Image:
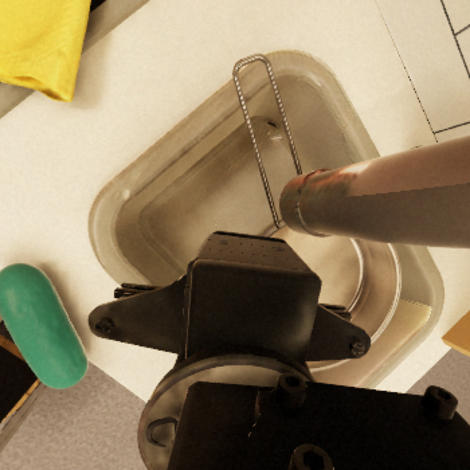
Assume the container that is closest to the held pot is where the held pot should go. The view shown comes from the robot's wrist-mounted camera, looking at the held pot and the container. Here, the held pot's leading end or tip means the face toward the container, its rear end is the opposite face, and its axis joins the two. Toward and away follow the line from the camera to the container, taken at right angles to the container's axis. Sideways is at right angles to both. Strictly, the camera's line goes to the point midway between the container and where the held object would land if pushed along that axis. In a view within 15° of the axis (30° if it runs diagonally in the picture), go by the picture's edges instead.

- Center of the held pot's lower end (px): [303, 280]
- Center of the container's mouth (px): [308, 276]
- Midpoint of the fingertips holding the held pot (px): [237, 278]
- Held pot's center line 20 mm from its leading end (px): [314, 292]
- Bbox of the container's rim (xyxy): [86, 46, 448, 438]
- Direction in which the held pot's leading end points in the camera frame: [-0.18, -0.33, 0.93]
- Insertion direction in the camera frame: [-0.28, -0.22, 0.94]
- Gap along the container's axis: 12.3 mm
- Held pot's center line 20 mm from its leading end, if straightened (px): [317, 288]
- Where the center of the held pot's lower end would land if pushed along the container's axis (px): [295, 276]
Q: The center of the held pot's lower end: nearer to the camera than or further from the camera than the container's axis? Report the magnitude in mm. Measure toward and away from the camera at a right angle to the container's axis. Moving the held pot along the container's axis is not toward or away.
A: Nearer, 8.9 mm
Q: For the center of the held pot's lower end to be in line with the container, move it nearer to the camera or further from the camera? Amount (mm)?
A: Further, 8.9 mm
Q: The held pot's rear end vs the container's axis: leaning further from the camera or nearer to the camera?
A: Nearer
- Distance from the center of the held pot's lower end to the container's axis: 9.8 mm
